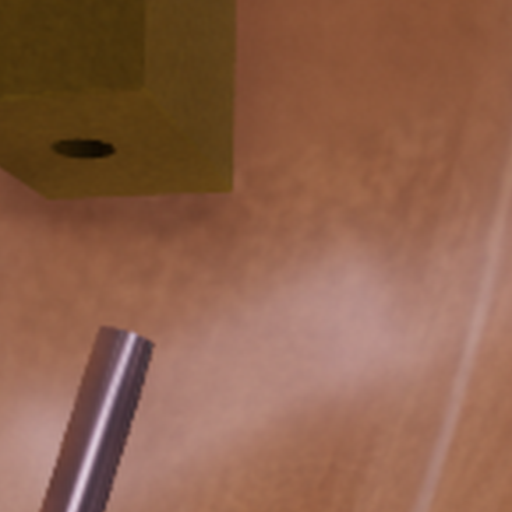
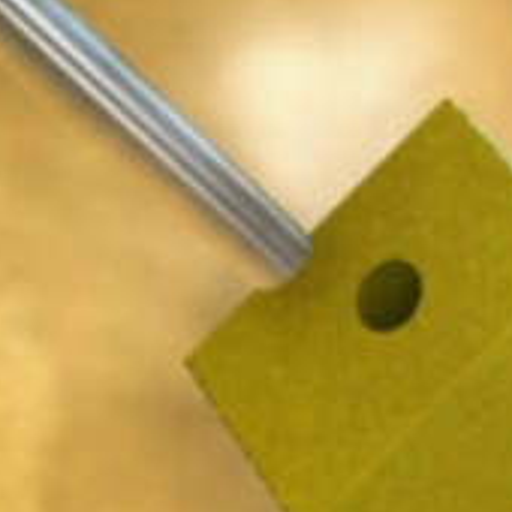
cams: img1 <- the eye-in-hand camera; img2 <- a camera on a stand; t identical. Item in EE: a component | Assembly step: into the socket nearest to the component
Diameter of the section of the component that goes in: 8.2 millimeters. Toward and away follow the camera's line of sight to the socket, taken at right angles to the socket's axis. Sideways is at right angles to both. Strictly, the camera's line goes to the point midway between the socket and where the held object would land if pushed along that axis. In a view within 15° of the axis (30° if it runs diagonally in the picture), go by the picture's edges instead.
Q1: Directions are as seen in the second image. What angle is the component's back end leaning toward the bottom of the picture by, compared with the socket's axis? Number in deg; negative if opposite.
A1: -8.3
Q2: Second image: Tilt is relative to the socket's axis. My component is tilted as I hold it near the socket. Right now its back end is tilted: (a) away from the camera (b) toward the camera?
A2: a
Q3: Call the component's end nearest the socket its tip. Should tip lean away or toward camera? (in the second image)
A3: away
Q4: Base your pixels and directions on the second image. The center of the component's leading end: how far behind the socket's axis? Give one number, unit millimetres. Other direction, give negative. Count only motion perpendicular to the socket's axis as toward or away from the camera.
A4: -7
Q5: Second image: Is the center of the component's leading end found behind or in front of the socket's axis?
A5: In front
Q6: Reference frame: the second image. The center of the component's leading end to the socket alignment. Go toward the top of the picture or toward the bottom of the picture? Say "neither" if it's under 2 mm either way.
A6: Up
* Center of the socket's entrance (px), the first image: (83, 148)
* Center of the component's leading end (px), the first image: (127, 335)
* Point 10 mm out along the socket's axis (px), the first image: (79, 217)
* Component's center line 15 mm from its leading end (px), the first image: (94, 441)
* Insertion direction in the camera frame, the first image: [0.06, -1.00, 0.06]
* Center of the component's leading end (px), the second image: (280, 259)
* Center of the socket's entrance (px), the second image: (388, 295)
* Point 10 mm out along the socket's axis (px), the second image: (342, 265)
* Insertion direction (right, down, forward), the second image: [0.42, 0.39, 0.82]
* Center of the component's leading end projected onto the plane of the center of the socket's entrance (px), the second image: (413, 342)
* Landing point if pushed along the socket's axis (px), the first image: (135, 148)
